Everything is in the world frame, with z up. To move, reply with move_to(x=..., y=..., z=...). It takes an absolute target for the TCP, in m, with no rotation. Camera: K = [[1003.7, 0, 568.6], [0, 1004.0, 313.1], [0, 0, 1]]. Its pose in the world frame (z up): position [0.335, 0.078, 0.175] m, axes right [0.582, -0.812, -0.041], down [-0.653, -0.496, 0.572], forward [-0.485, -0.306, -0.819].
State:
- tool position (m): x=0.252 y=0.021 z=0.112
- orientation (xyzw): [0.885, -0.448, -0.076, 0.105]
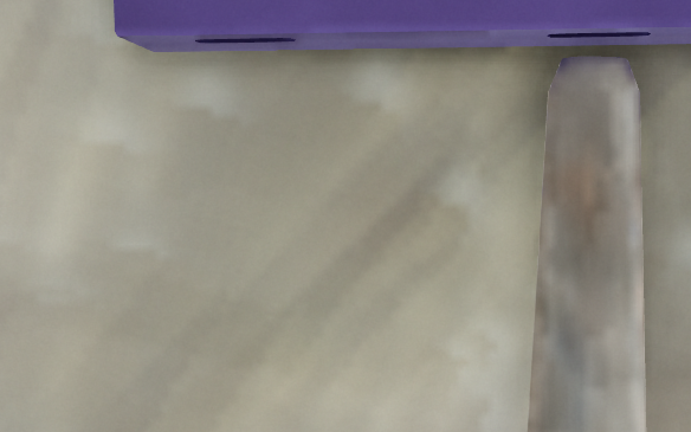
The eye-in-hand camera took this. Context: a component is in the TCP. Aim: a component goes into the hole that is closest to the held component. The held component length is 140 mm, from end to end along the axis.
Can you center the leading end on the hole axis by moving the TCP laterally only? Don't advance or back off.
move_to(x=0.253, y=0.021, z=0.113)
